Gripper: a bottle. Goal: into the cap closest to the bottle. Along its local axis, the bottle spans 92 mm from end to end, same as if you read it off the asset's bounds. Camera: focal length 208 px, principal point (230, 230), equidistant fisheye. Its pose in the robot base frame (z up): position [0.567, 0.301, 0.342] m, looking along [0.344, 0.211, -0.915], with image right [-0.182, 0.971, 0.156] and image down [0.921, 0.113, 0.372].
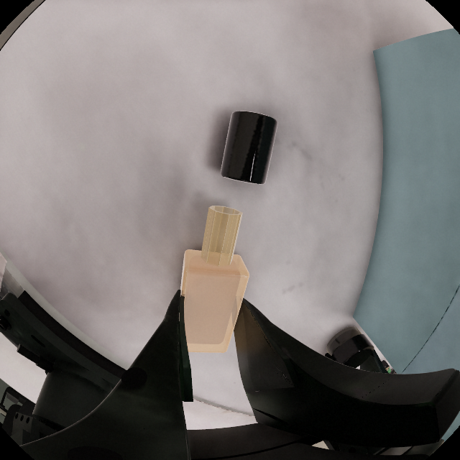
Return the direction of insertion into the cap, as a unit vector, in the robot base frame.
[-1.00, 0.00, 0.00]
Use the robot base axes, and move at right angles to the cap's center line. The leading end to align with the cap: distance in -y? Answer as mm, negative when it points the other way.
-4.9
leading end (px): (226, 210)
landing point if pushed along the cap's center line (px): (232, 177)
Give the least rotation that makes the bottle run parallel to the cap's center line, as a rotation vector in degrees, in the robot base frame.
[0, 2, 1]
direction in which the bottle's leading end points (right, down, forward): [0.19, -0.93, -0.30]
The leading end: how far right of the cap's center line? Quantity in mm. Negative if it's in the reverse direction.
-4.9
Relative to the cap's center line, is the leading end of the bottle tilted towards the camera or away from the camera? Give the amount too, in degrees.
away, 3°
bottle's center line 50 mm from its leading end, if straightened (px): (211, 292)
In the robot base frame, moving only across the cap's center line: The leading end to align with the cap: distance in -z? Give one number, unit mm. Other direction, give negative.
-0.6
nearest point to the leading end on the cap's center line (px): (236, 211)
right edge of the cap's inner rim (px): (261, 183)
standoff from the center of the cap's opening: 15.9 mm
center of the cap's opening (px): (242, 179)
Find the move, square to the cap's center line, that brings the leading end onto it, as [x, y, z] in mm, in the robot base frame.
[0.0, 4.9, 0.6]
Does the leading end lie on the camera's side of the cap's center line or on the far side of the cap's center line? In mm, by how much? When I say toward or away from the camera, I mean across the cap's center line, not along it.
Unclear from this view: somewhere between 9.0 mm to the camera's side and 10.0 mm to the far side. I'd look again from closer, or from another side.
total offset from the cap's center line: 4.9 mm
